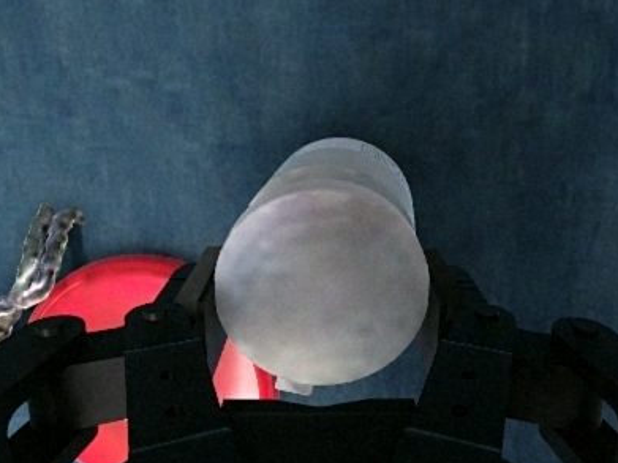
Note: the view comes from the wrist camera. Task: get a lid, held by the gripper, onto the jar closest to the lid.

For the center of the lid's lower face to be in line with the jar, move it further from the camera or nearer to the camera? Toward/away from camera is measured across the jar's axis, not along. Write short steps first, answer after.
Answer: Leading end at (322, 275), jar at (326, 252)
Gap along the axis ≈ 6.7 mm
Pushed straight on, it lands at (325, 265)
Its miss has a component of 12.6 px further from the camera
Scale that way ≈ 3.46 px/mm
Offset = 12.6 / 3.46 = 3.6 mm
=> nearer
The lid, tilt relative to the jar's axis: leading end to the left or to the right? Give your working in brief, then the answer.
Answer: Leading end at (322, 275)
10 mm back along its center line: (322, 293)
If it were straight, that would be at (317, 292)
The difference has a component of 4.6 px to the right
At about 4.18 px/mm, that's 4.6 / 4.18 = 1.1 mm
Its back end leans asin(1.1 / 10) = 6° that way, so its leading end points to the left
=> left
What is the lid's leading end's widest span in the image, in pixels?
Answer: 202
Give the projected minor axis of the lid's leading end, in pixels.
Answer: 185
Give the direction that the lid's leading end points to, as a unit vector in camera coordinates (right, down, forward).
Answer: [-0.03, -0.29, 0.96]
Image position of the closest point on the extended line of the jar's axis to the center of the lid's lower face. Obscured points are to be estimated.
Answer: (323, 262)
